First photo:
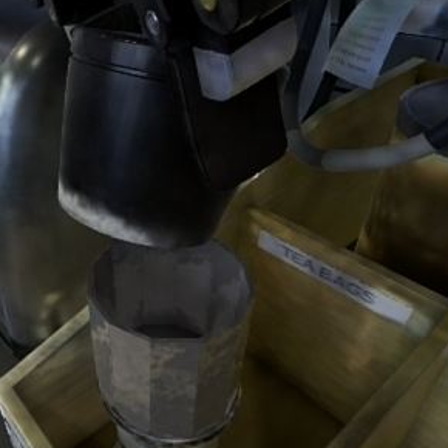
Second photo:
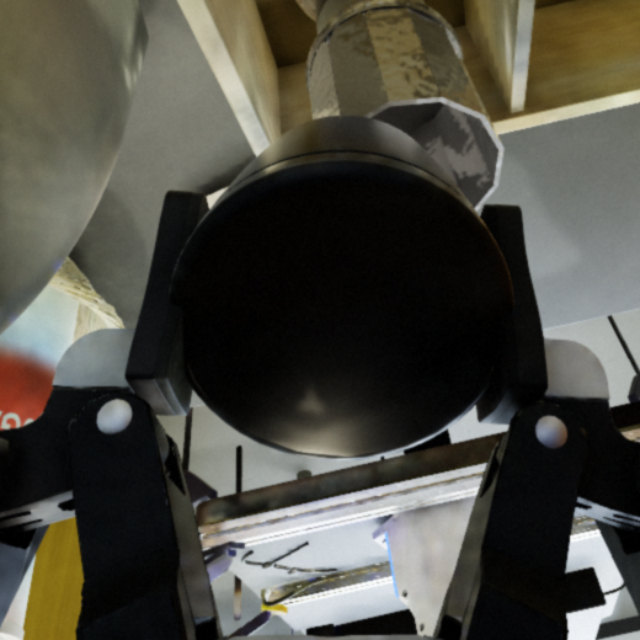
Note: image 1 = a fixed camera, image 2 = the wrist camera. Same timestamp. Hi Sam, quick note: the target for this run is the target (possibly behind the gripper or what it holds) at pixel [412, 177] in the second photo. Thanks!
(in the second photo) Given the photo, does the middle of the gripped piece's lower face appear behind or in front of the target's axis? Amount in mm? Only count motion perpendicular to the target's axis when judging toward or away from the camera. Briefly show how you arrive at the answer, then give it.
The second photo: leading end at [346, 215], target at [412, 177]
The first photo: leading end at [134, 212], target at [166, 277]
Let g be the gap along the axis, d the offset away from the second photo's camera, and s the offset to the right in the second photo
s ≈ -18.6 mm
In the second photo it looks 4.5 mm out along the axis: 0.67 g + 0.74 d + 0.06 s = 4.5
In the first photo it looks 20.0 mm out along the axis: 0.72 g - 0.49 d - 0.5 s = 20.0
Solving: g = 12.4 mm, d = -3.6 mm
Final answer: 3.6 mm in front
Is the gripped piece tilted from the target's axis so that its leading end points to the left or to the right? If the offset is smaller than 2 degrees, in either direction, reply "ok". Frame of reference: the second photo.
ok
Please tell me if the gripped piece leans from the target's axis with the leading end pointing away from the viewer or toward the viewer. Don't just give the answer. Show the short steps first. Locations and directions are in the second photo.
If it were straight, the gripped piece would be seen about 44° from end-on
It's seen about 22° from end-on
Its back end leans 44 - 22 = 22° toward the viewer, so its leading end points away from the viewer
Final answer: away
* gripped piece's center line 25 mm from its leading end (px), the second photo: [346, 259]
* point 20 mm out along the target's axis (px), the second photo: [427, 230]
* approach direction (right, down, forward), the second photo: [-0.15, -0.68, 0.72]
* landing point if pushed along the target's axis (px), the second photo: [341, 181]
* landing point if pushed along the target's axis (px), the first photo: [135, 242]
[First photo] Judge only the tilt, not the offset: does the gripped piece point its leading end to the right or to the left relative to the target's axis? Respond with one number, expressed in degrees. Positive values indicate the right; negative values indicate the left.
-16
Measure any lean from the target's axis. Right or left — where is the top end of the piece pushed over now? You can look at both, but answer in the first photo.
It is pushed over to the right.
